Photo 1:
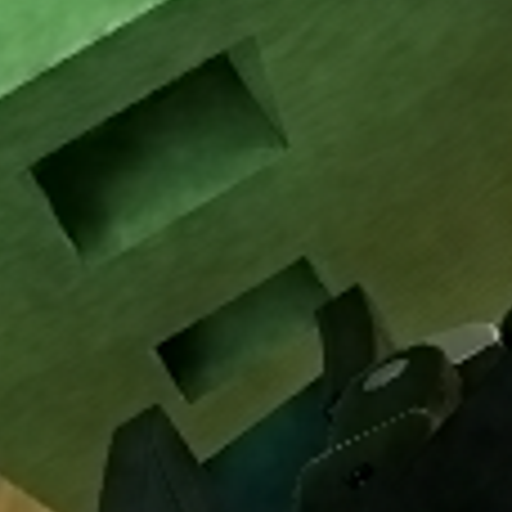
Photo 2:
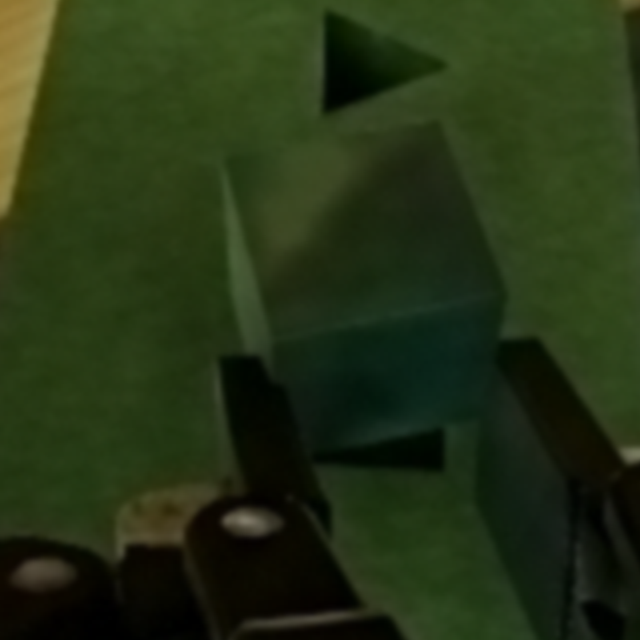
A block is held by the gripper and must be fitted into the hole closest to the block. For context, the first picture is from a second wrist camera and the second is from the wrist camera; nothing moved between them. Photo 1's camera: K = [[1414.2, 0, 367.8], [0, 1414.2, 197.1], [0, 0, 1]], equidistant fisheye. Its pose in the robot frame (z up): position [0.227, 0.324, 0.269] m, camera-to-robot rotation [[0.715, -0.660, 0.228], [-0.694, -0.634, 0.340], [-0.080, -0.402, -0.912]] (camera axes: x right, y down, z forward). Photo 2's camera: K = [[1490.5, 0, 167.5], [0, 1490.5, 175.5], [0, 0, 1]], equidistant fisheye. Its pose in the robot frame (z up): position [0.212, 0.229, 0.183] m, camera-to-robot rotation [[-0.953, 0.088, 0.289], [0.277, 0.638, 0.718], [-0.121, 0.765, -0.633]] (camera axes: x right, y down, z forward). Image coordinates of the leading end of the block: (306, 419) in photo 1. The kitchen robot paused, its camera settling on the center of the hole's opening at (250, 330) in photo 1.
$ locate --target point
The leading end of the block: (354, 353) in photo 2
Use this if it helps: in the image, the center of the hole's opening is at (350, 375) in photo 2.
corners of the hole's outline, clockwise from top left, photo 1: (147, 351), (320, 246), (341, 311), (188, 405)
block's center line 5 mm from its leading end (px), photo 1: (325, 449)
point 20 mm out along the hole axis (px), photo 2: (356, 287)
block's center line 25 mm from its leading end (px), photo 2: (361, 223)
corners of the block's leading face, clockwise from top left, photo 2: (229, 291), (425, 253), (485, 419), (274, 464)
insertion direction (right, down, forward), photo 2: [0.07, 0.64, 0.76]
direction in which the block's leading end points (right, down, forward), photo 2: [0.07, 0.65, 0.76]
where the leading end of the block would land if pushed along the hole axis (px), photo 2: (349, 431)
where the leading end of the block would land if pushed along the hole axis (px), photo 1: (239, 311)

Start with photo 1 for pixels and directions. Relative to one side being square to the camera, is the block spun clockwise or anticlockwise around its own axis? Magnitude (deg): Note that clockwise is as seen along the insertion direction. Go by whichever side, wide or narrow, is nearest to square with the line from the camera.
anticlockwise, 15°

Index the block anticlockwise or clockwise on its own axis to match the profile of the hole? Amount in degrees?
clockwise, 17°

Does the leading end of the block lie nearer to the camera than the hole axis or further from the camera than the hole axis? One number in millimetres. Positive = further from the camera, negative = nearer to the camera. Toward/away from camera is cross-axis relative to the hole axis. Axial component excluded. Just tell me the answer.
-8.6

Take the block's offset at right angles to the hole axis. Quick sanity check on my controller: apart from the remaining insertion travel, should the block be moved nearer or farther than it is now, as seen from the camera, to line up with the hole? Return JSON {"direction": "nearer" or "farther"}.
{"direction": "farther"}

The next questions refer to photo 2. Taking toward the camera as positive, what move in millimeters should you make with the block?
-8.6 mm

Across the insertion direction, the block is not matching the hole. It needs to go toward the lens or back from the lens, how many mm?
Back from the lens, 8.6 mm.
